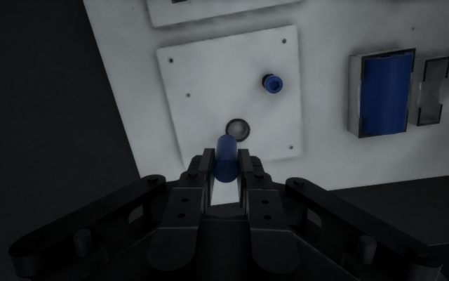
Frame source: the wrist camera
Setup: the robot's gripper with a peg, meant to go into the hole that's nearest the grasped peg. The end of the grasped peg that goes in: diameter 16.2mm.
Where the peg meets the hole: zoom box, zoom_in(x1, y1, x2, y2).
zoom_in(190, 90, 290, 190)
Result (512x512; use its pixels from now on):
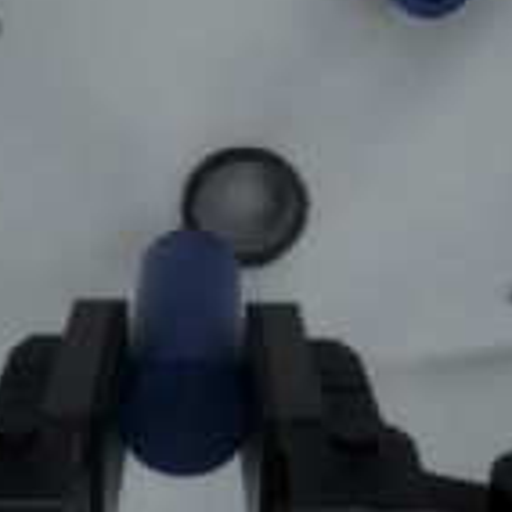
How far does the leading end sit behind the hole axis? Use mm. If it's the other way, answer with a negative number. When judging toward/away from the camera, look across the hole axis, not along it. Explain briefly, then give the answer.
Leading end at [189, 274], hole at [245, 208]
Gap along the axis ≈ 19.1 mm
Pushed straight in, it lands at [189, 234]
Its miss has a component of 22.1 px away from the viewer
Scale that way ≈ 5.45 px/mm
Offset = 22.1 / 5.45 = 4.1 mm
Answer: 4.1
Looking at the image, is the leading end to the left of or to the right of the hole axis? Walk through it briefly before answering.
Leading end at [189, 274], hole at [245, 208]
Gap along the axis ≈ 19.1 mm
Pushed straight in, it lands at [189, 234]
Its miss has a component of 56.8 px to the left
Scale that way ≈ 5.78 px/mm
Offset = 56.8 / 5.78 = 9.8 mm
Answer: Left
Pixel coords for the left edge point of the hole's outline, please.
[195, 211]
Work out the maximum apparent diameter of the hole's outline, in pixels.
99
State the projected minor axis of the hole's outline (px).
93
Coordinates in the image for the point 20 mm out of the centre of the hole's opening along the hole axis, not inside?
[250, 249]
